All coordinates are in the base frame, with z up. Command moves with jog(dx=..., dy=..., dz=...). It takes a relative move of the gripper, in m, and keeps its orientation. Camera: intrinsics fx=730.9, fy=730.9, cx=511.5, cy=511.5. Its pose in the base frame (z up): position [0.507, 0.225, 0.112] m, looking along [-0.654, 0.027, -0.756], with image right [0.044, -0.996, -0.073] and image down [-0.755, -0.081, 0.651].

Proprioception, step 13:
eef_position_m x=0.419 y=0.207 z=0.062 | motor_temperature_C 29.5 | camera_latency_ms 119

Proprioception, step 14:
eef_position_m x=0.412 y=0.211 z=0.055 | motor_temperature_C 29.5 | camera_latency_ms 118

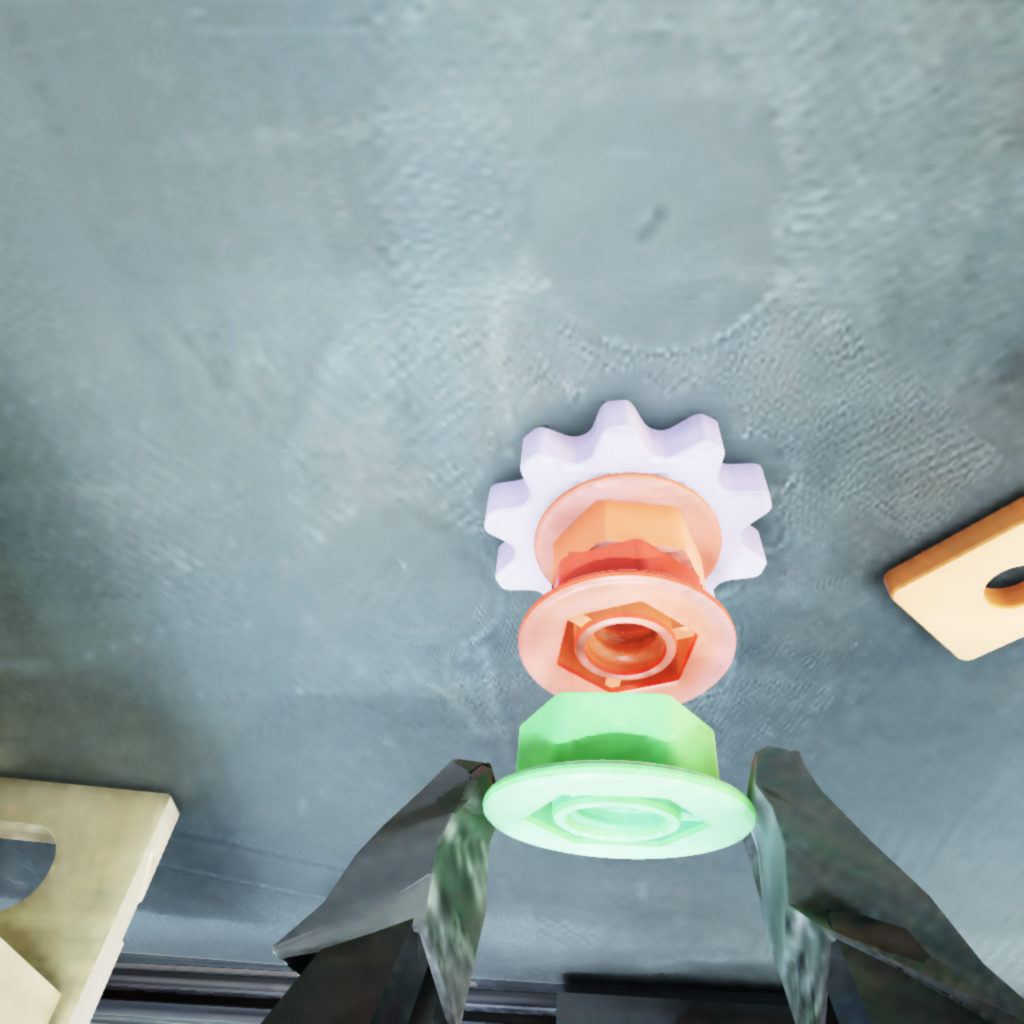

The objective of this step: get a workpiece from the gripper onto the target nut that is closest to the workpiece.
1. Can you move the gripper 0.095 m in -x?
jog(dx=-0.095, dy=0.000, dz=0.000)

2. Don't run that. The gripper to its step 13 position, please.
jog(dx=0.007, dy=-0.004, dz=0.007)

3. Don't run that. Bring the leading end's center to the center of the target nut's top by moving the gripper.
jog(dx=-0.005, dy=-0.003, dz=-0.017)
